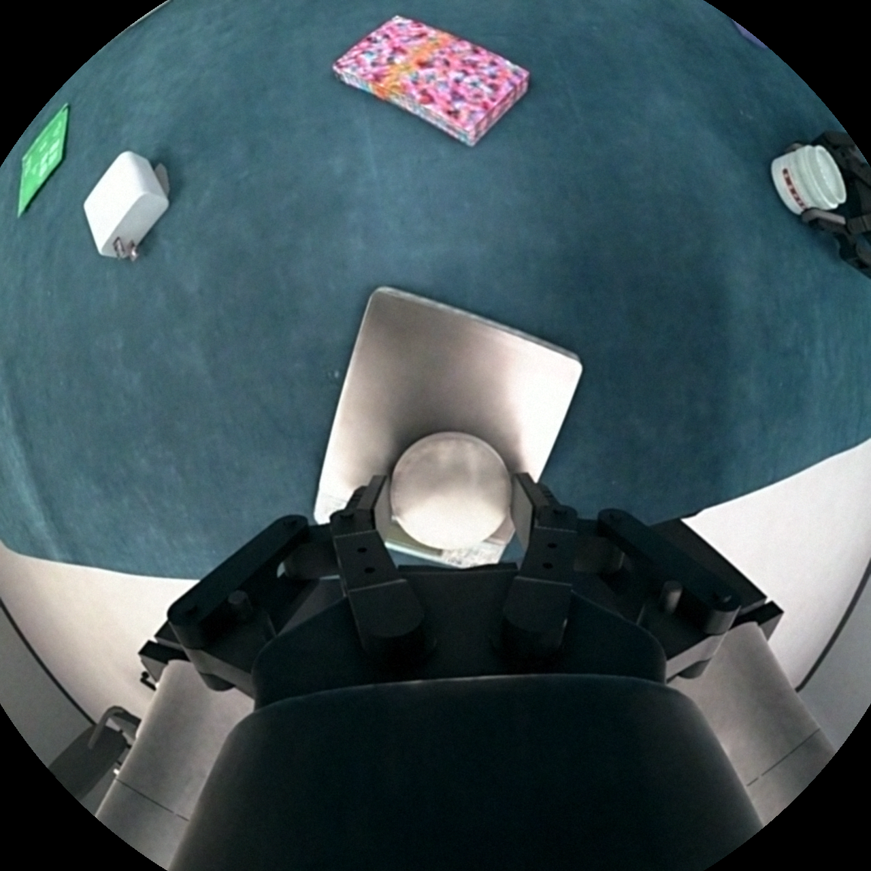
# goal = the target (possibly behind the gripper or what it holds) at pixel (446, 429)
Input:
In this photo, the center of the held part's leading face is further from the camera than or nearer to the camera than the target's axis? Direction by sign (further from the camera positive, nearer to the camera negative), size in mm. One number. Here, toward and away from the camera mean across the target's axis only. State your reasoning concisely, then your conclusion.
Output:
Leading end at (450, 488), target at (446, 429)
Gap along the axis ≈ 1.3 mm
Pushed straight on, it lands at (450, 487)
Its miss has a component of 58.3 px further from the camera
Scale that way ≈ 2.05 px/mm
Offset = 58.3 / 2.05 = 28.4 mm
=> 28.4
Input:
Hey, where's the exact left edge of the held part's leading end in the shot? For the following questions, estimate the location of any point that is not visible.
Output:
(392, 494)
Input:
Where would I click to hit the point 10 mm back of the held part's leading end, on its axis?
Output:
(451, 497)
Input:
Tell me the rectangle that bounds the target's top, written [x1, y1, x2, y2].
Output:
[316, 287, 585, 548]
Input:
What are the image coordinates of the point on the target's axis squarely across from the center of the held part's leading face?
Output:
(446, 430)
